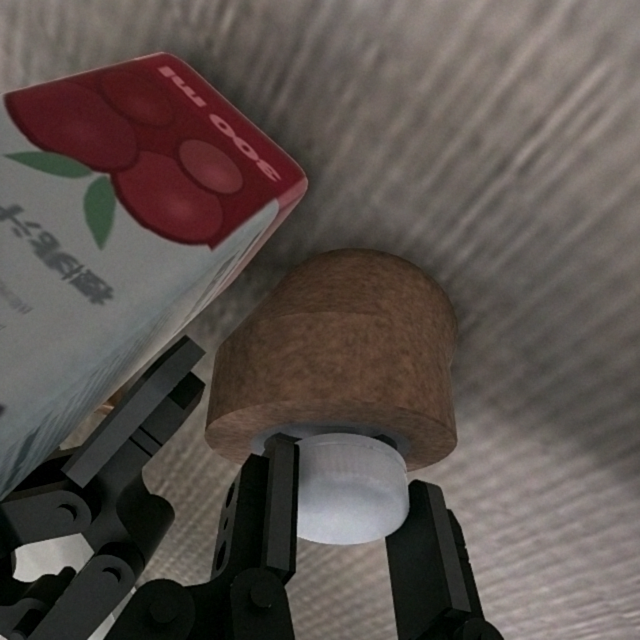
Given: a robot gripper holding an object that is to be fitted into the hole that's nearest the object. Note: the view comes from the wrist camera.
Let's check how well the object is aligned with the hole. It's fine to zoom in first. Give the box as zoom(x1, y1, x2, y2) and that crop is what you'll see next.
zoom(160, 320, 440, 600)
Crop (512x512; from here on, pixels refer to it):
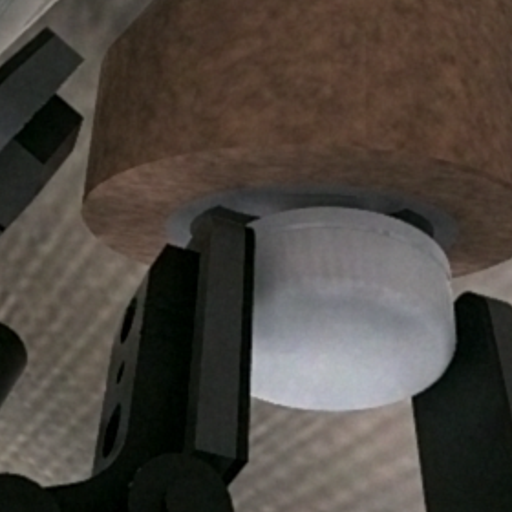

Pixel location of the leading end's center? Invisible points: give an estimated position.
(328, 274)

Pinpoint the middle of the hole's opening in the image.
(311, 234)

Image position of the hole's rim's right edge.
(434, 236)

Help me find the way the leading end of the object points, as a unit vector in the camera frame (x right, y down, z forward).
[0.03, -0.68, 0.73]

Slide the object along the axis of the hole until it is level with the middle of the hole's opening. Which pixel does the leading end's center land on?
(328, 232)

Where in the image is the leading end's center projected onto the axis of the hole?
(310, 276)

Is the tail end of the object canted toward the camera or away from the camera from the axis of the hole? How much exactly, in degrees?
Toward, 17.0 deg

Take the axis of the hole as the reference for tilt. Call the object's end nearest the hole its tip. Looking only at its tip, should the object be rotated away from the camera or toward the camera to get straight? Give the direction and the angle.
Toward the camera, 17.0°
